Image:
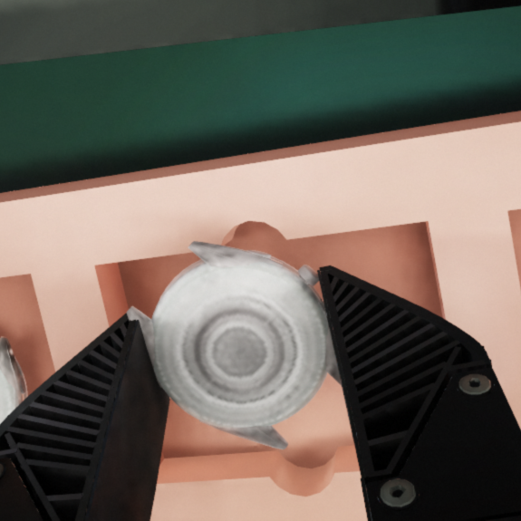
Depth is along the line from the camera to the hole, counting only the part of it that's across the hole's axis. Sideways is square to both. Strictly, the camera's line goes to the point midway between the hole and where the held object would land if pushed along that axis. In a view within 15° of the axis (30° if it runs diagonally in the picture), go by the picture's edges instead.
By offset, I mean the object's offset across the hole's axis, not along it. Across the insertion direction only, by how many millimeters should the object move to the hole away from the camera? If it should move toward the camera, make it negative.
+5.4 mm
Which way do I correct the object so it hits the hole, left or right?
right
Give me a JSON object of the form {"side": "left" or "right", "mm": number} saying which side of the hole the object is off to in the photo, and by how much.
{"side": "left", "mm": 10.6}
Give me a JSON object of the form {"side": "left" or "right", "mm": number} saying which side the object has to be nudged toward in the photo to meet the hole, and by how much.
{"side": "right", "mm": 10.6}
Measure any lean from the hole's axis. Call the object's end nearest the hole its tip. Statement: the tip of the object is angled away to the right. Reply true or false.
false
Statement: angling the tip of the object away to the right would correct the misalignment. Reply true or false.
true
